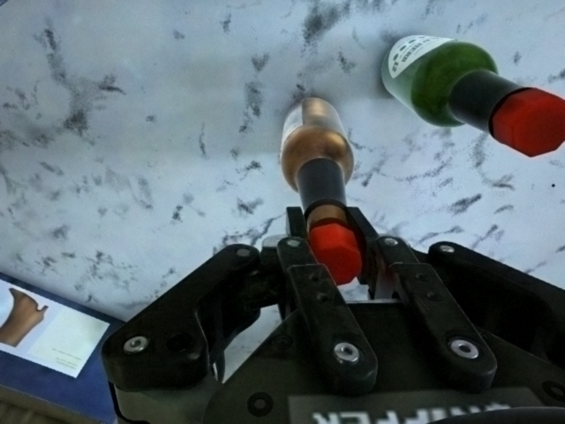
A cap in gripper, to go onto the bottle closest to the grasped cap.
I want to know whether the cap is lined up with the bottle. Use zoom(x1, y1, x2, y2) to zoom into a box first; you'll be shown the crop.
zoom(280, 190, 380, 290)
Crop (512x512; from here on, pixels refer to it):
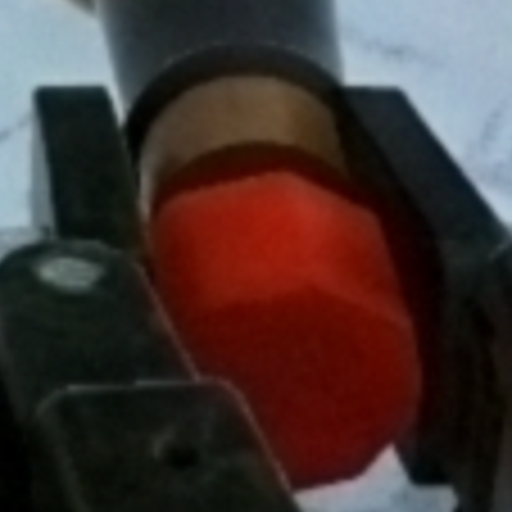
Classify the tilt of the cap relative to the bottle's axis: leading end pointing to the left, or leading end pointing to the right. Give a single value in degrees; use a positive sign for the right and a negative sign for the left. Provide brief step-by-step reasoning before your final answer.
Leading end at (250, 286)
10 mm back along its center line: (273, 362)
If it were straight, that would be at (260, 359)
The difference has a component of 11.8 px to the right
At about 12.33 px/mm, that's 11.8 / 12.33 = 1.0 mm
Its back end leans asin(1.0 / 10) = 6° that way, so its leading end points to the left
So: -6
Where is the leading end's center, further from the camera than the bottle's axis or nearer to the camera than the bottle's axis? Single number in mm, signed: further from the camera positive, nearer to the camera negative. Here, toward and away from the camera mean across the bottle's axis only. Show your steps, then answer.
Leading end at (250, 286), bottle at (254, 233)
Gap along the axis ≈ 10.9 mm
Pushed straight on, it lands at (241, 217)
Its miss has a component of 18.5 px nearer to the camera
Scale that way ≈ 8.97 px/mm
Offset = 18.5 / 8.97 = 2.1 mm
So: -2.1
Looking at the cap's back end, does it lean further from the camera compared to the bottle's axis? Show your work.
If it were straight, the cap would be seen about 36° from end-on
It's seen about 40° from end-on
Its back end leans 40 - 36 = 4° further from the camera, so its leading end points nearer to the camera
So: yes
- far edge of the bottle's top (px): (266, 321)
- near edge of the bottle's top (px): (242, 141)
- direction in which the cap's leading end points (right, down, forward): [-0.07, -0.54, 0.84]
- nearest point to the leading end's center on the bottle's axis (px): (265, 304)
